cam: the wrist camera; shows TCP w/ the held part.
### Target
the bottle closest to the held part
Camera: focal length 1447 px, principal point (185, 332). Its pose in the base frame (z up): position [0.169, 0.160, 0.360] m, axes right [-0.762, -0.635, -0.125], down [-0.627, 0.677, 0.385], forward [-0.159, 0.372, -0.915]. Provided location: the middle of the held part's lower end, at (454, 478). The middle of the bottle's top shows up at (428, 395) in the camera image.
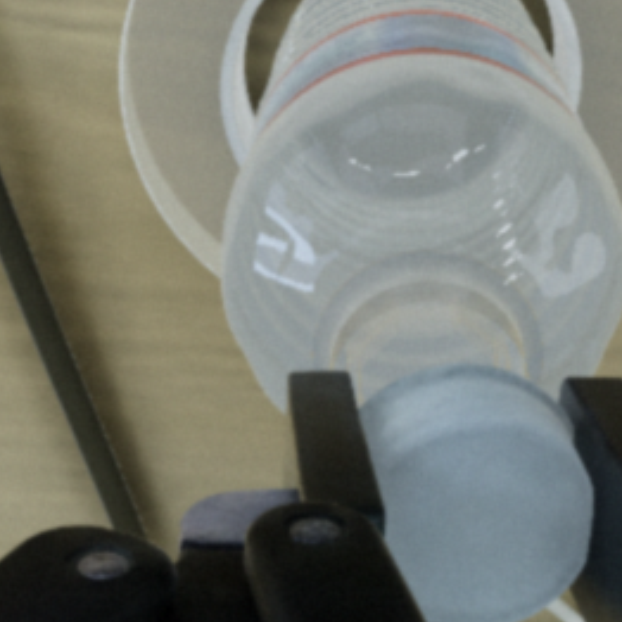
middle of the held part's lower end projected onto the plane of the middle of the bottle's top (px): (447, 401)
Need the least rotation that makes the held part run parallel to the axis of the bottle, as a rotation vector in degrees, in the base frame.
[-5, 5, 0]
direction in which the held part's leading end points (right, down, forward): [0.00, -0.38, 0.93]
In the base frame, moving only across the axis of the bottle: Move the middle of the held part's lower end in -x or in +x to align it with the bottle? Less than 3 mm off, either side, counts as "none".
none
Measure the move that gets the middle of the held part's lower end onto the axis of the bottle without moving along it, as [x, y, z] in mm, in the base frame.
[2.3, 1.0, 0.0]
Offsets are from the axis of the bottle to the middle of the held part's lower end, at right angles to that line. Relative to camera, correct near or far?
Near
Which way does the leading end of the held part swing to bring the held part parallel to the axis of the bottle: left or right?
right
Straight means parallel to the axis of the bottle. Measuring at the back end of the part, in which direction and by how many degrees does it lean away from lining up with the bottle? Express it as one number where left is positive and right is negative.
-7°
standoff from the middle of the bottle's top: 2.06 cm
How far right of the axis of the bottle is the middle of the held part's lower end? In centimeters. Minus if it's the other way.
0.22
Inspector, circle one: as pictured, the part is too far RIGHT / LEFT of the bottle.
Right
